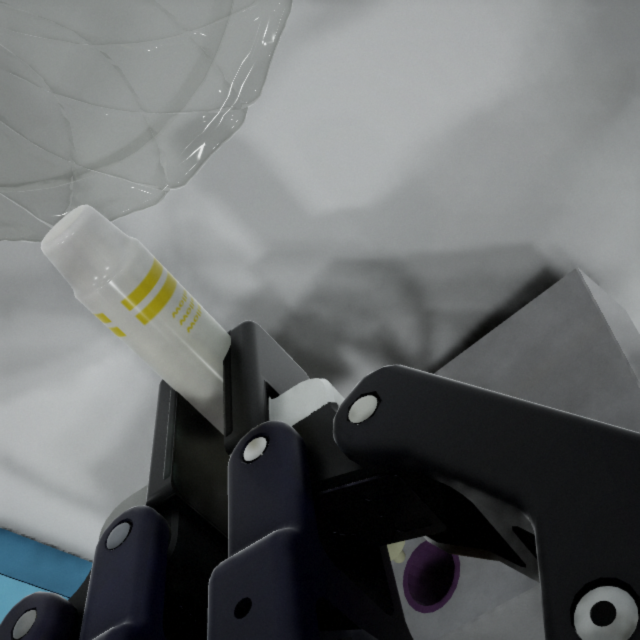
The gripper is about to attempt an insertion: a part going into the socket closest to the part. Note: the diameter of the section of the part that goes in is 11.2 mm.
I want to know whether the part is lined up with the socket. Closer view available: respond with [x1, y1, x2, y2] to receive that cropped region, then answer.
[370, 500, 510, 640]
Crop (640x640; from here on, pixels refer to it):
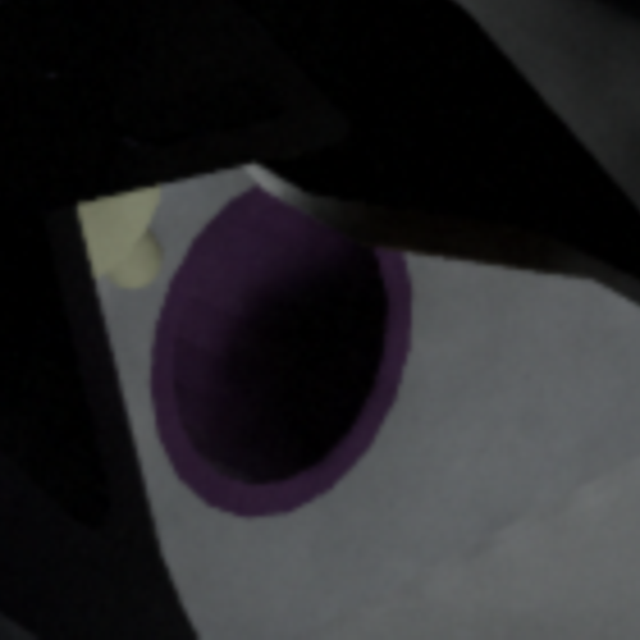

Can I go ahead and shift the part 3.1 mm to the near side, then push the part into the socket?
Not yet. Swing the part's tail end 14 degrees toward the bottom of the picture and 5 degrees to the far side, pivoting on its leading end. Then make that move, and slide it straight in.
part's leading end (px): [147, 272]
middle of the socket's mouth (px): [277, 340]
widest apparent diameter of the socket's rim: 289 px
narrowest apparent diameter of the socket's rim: 203 px
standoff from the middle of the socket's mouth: 7.4 mm
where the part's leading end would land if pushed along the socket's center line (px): [241, 316]
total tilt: 15 degrees
